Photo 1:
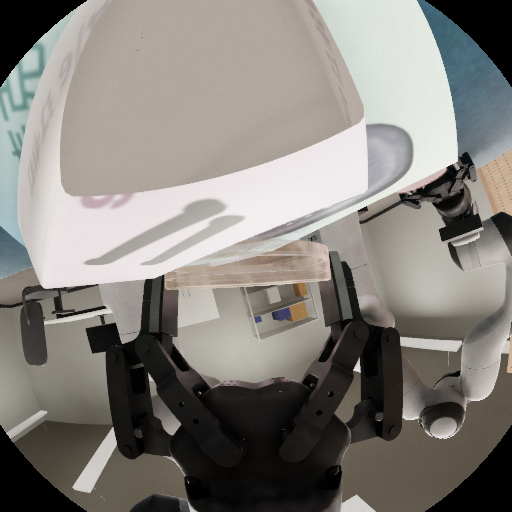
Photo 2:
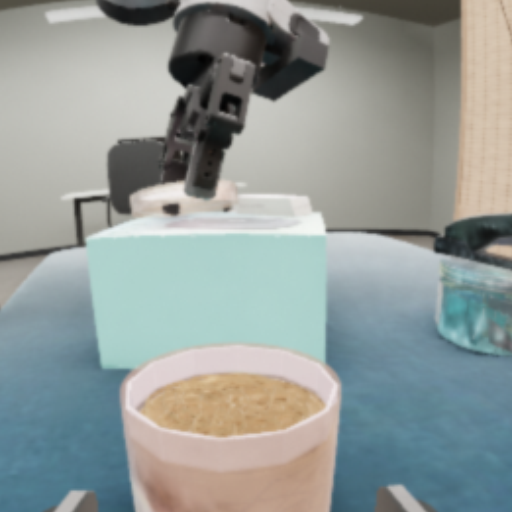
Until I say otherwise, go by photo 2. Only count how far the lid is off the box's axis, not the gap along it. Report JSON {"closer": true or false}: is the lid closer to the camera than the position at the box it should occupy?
{"closer": true}

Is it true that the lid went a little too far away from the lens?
No

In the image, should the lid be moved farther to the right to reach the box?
Yes

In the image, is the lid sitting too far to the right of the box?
No

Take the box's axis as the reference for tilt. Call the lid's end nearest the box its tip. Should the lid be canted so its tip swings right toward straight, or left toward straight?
Left

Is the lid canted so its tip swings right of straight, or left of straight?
Right

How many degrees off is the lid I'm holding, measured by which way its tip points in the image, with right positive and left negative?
4°

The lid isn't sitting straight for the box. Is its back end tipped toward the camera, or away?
Away

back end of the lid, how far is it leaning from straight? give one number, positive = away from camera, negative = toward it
+11°
